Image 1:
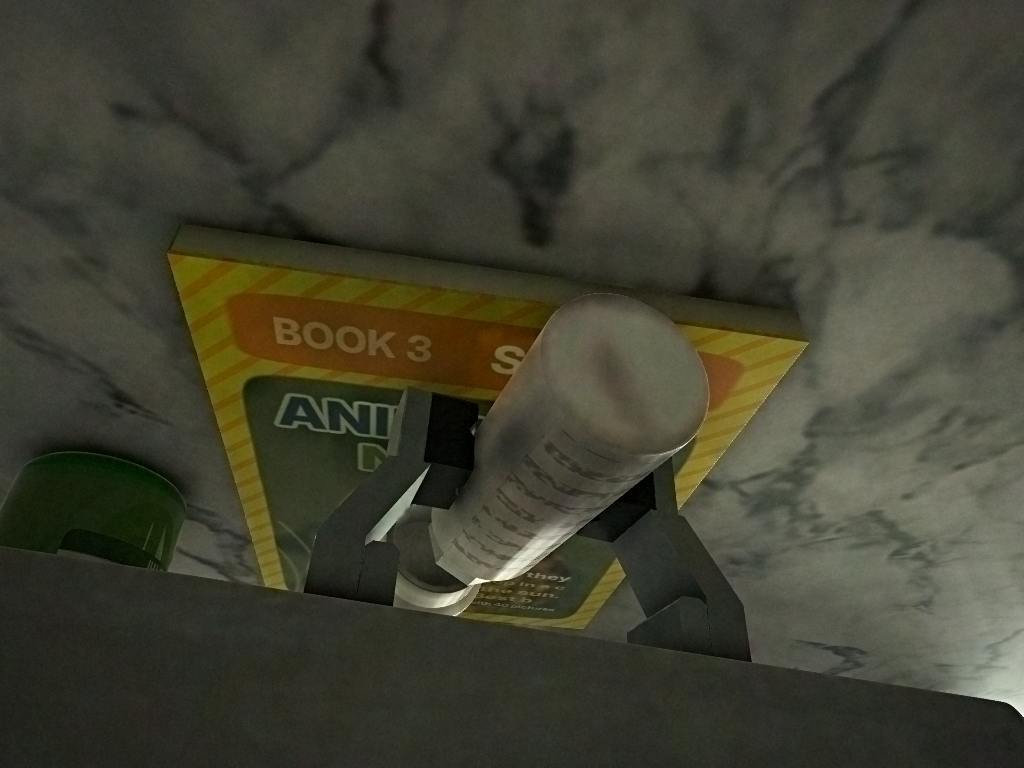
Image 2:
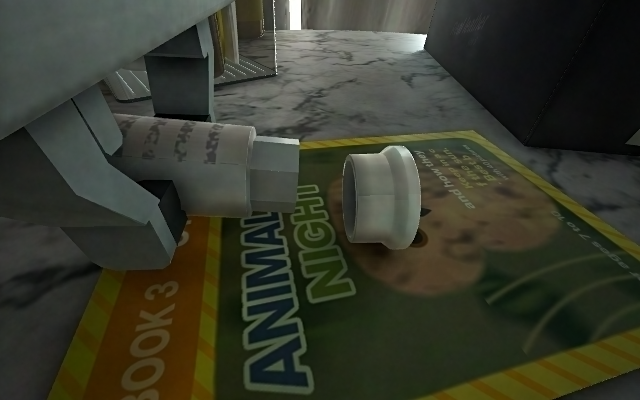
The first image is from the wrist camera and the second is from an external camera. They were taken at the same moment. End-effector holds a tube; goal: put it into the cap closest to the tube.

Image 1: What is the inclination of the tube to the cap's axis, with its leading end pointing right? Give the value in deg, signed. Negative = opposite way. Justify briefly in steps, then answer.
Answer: Leading end at (474, 538)
50 mm back along its center line: (547, 457)
If it were straight, that would be at (551, 431)
The difference has a component of 3.7 px left
At about 4.86 px/mm, that's 3.7 / 4.86 = 0.8 mm
Its rear end leans asin(0.8 / 50) = 1° that way, so its leading end points right
Answer: +1
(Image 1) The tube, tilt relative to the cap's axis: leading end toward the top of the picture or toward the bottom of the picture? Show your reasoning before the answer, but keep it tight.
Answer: Leading end at (474, 538)
50 mm back along its center line: (547, 457)
If it were straight, that would be at (551, 431)
The difference has a component of 25.7 px toward the bottom of the picture
At about 4.33 px/mm, that's 25.7 / 4.33 = 5.9 mm
Its rear end leans asin(5.9 / 50) = 7° that way, so its leading end points toward the top of the picture
Answer: Up
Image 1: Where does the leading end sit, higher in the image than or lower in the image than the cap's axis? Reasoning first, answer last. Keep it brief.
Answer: Leading end at (474, 538), cap at (439, 541)
Gap along the axis ≈ 16.8 mm
Pushed straight in, it lands at (455, 564)
Its miss has a component of 21.0 px toward the bottom of the picture
Scale that way ≈ 3.5 px/mm
Offset = 21.0 / 3.5 = 6.0 mm
Answer: Lower
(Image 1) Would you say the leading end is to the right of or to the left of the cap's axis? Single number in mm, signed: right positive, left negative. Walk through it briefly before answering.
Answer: Leading end at (474, 538), cap at (439, 541)
Gap along the axis ≈ 16.8 mm
Pushed straight in, it lands at (455, 564)
Its miss has a component of 17.6 px right
Scale that way ≈ 3.65 px/mm
Offset = 17.6 / 3.65 = 4.8 mm
Answer: +4.8
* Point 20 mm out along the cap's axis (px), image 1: (460, 507)
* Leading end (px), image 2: (296, 176)
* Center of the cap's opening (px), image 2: (348, 198)
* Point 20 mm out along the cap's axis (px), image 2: (287, 200)
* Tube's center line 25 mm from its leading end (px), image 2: (216, 170)
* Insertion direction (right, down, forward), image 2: [1.00, -0.02, 0.06]
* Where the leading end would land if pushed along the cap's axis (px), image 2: (347, 175)
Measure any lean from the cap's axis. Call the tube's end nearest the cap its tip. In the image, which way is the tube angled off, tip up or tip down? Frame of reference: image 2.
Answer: Tip down
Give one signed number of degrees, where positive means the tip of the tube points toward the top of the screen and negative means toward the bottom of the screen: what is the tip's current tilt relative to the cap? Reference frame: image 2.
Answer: -5
